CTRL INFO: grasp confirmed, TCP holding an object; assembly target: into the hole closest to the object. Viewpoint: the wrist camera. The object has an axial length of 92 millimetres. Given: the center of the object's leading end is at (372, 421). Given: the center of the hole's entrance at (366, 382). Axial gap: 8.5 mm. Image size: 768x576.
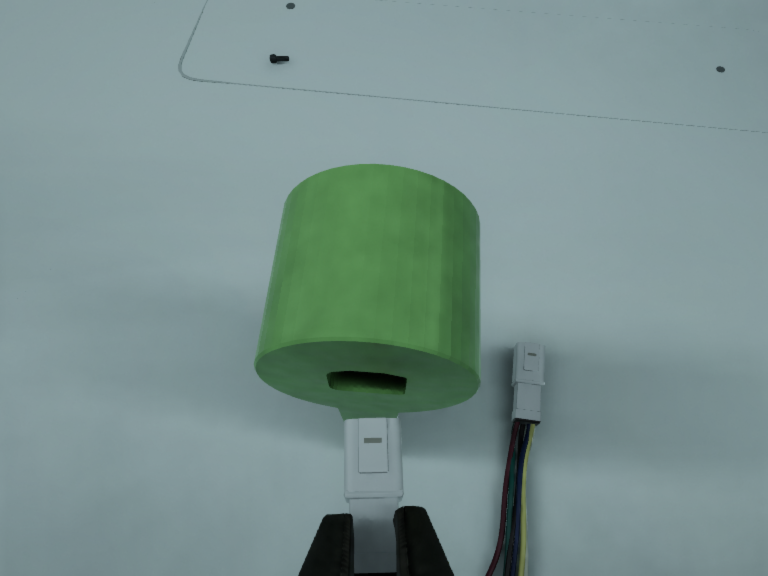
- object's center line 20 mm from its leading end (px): (370, 533)
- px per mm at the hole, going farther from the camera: 1.5
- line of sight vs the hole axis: 73 deg
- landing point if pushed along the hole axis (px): (376, 379)
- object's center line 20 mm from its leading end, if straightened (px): (363, 533)

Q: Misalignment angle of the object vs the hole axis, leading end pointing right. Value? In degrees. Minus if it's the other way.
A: -3

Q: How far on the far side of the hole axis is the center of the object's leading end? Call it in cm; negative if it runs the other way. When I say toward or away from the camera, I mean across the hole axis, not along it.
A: -0.29

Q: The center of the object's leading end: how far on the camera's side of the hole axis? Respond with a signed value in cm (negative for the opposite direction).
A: +0.29

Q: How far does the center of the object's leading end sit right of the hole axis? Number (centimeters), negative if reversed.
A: +0.19

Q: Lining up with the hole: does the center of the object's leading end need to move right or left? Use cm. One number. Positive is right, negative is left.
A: -0.19
